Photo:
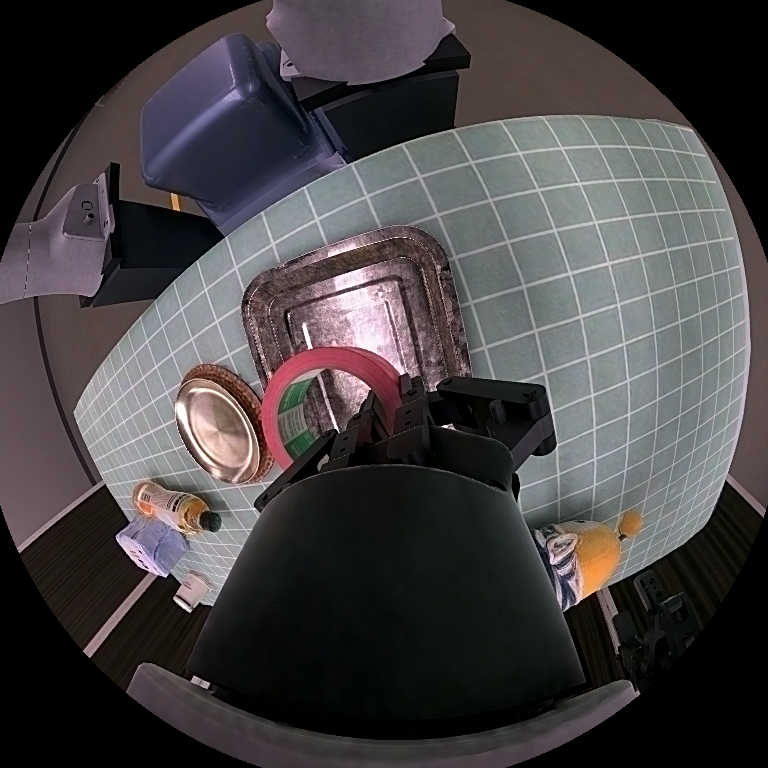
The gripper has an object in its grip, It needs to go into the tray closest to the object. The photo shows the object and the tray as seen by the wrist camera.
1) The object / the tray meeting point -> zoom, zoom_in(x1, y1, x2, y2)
zoom_in(110, 200, 580, 670)
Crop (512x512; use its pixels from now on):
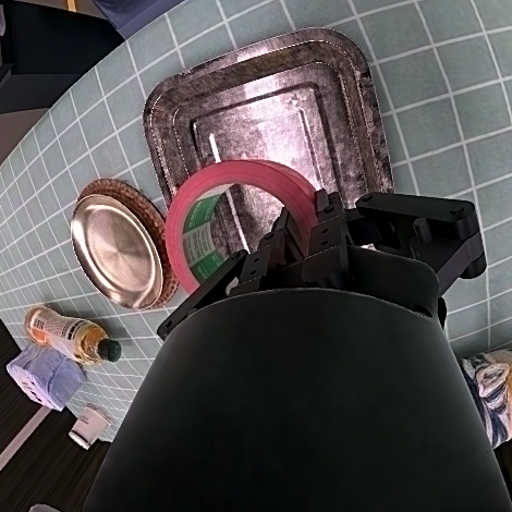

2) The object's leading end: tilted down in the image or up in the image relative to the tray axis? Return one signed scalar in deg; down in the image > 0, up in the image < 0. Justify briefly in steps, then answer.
Leading end at (259, 231)
30 mm back along its center line: (245, 243)
If it were straight, that would be at (246, 250)
The difference has a component of 7.0 px up in the image
At about 1.45 px/mm, that's 7.0 / 1.45 = 4.8 mm
Its rear end leans asin(4.8 / 30) = 9° that way, so its leading end points down in the image
So: 9

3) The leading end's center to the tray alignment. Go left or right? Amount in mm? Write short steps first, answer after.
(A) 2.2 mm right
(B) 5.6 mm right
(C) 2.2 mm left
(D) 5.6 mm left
Leading end at (259, 231), tray at (274, 215)
Gap along the axis ≈ 22.6 mm
Pushed straight in, it lands at (267, 220)
Its miss has a component of 7.1 px left
Scale that way ≈ 1.26 px/mm
Offset = 7.1 / 1.26 = 5.6 mm
So: B

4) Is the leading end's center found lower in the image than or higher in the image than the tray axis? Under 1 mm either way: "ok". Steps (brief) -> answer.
Leading end at (259, 231), tray at (274, 215)
Gap along the axis ≈ 22.6 mm
Pushed straight in, it lands at (267, 220)
Its miss has a component of 5.6 px down in the image
Scale that way ≈ 1.21 px/mm
Offset = 5.6 / 1.21 = 4.6 mm
So: Lower

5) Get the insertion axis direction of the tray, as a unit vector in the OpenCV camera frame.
[0.15, -0.30, 0.94]

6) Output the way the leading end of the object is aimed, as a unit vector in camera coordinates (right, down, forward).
[0.15, -0.14, 0.98]
